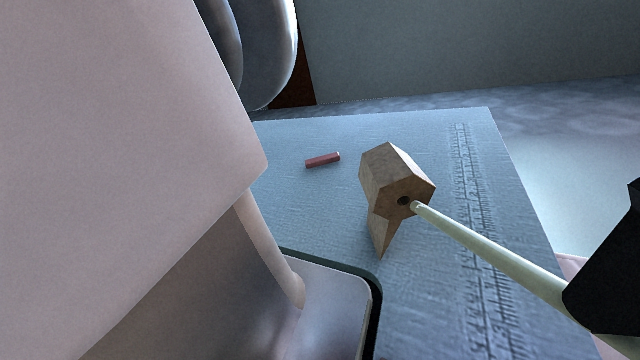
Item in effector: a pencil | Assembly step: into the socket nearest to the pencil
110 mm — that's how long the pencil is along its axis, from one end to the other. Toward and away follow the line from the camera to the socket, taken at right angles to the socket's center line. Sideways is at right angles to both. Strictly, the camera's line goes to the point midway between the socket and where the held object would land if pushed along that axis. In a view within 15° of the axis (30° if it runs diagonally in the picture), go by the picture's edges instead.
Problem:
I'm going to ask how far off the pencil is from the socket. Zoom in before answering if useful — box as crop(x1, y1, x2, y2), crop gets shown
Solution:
crop(370, 170, 470, 270)
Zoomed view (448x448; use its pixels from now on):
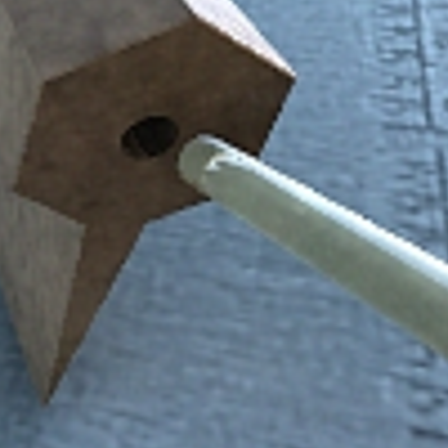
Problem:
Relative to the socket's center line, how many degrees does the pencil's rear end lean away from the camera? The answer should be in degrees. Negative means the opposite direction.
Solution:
-23
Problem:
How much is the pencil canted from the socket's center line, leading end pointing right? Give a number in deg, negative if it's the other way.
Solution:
-13
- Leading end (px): (204, 161)
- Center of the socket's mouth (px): (149, 138)
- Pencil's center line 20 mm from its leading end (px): (285, 211)
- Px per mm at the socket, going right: 7.0
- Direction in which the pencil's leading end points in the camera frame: [-0.02, -0.17, 0.99]
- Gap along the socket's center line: 8.1 mm
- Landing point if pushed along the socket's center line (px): (179, 124)
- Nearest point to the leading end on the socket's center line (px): (172, 176)
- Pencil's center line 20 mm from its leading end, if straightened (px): (277, 273)
